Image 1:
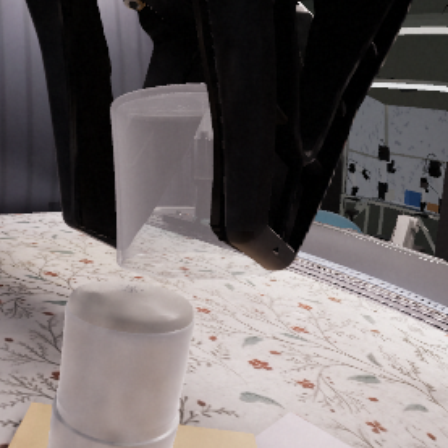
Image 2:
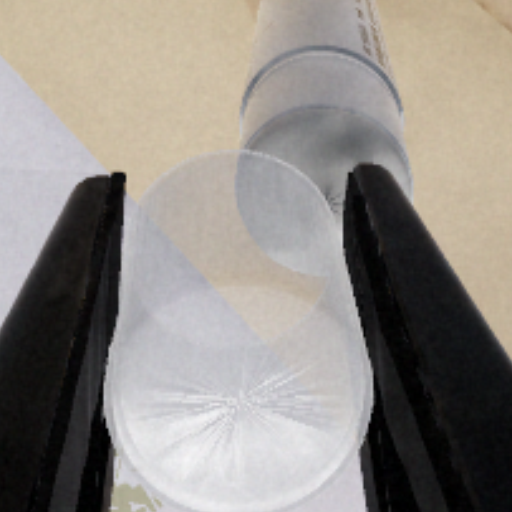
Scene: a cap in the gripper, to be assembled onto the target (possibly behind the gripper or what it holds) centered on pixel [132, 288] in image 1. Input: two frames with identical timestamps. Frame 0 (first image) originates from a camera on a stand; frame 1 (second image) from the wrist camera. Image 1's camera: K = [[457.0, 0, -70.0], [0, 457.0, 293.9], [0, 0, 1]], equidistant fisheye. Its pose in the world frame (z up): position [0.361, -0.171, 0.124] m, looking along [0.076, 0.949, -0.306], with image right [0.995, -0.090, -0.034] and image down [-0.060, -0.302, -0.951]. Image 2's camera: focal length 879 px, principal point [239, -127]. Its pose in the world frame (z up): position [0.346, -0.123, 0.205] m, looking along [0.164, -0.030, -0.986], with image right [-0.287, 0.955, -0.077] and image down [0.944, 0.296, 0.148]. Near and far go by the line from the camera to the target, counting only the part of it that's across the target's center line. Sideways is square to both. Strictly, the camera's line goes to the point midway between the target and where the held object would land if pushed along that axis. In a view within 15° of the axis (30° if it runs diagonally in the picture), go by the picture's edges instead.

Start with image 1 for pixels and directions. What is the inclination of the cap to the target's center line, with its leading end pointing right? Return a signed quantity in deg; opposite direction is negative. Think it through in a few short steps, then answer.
Leading end at [196, 263]
20 mm back along its center line: [191, 133]
If it were straight, that would be at [204, 133]
The difference has a component of 12.5 px left
At about 6.34 px/mm, that's 12.5 / 6.34 = 2.0 mm
Its tail end leans asin(2.0 / 20) = 6° that way, so its leading end points right
=> 6
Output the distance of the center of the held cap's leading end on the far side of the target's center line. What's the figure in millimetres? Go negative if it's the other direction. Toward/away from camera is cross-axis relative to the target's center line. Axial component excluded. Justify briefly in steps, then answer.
Image 1: leading end at [196, 263], target at [132, 288]
Image 2: leading end at [231, 251], target at [324, 205]
Let g be the gap along the axis, d the offset away from image 1's camera, and s the offset to the right in image 1
s ≈ 10.4 mm
In image 1 it looks 5.0 mm out along the axis: 0.96 g + 0.28 d - 0.02 s = 5.0
In image 2 it looks -11.2 mm across the axis (right is positive): 0.58 d - 0.81 s = -11.2
Solving: g = 6.8 mm, d = -4.8 mm
=> -4.8
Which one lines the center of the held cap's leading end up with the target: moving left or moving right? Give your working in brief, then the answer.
Leading end at [196, 263], target at [132, 288]
Gap along the axis ≈ 6.8 mm
Pushed straight on, it lands at [191, 305]
Its miss has a component of 60.3 px right
Scale that way ≈ 5.8 px/mm
Offset = 60.3 / 5.8 = 10.4 mm
=> Left
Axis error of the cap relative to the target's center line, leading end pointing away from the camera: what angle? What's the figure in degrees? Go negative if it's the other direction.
-3
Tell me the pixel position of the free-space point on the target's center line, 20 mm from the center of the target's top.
[139, 171]
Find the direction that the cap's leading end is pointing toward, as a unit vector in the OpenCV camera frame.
[0.09, 0.97, 0.21]
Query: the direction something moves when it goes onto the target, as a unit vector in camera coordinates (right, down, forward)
[0.03, 0.95, 0.31]
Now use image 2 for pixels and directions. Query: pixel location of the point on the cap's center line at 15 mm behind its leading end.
[236, 333]
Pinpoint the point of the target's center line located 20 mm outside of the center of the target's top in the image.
[327, 305]
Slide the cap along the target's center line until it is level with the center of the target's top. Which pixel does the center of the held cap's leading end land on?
[236, 221]
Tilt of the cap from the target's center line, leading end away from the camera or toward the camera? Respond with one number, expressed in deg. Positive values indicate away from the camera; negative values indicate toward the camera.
1
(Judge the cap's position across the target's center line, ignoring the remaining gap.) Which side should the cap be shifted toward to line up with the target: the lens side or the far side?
the lens side
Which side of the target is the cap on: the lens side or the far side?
the far side
